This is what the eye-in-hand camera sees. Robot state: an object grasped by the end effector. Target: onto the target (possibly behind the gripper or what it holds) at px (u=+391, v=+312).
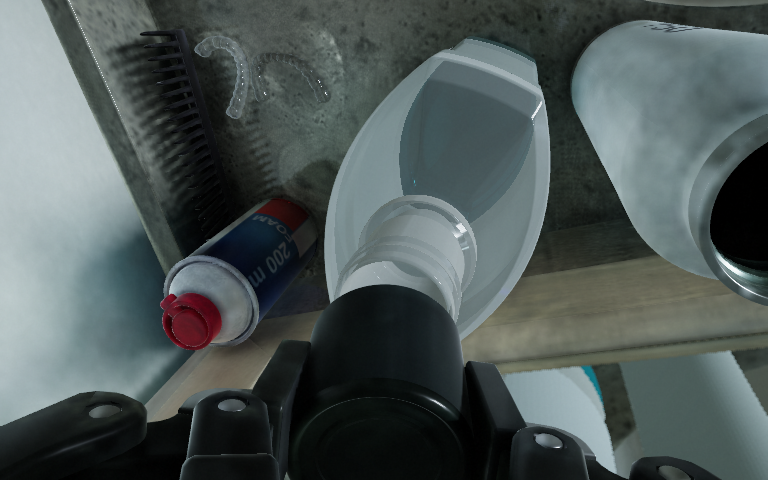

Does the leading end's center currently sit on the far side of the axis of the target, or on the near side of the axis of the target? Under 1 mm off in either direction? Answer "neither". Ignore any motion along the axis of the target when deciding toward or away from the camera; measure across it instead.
Far side
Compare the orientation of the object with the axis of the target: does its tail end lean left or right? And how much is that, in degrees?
Right, 10°
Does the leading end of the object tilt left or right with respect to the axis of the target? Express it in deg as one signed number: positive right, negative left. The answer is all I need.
-10
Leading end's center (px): (385, 348)
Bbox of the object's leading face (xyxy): [310, 283, 460, 406]
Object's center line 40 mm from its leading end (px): (378, 460)
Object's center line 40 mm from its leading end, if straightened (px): (344, 454)
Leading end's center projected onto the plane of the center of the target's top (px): (390, 335)
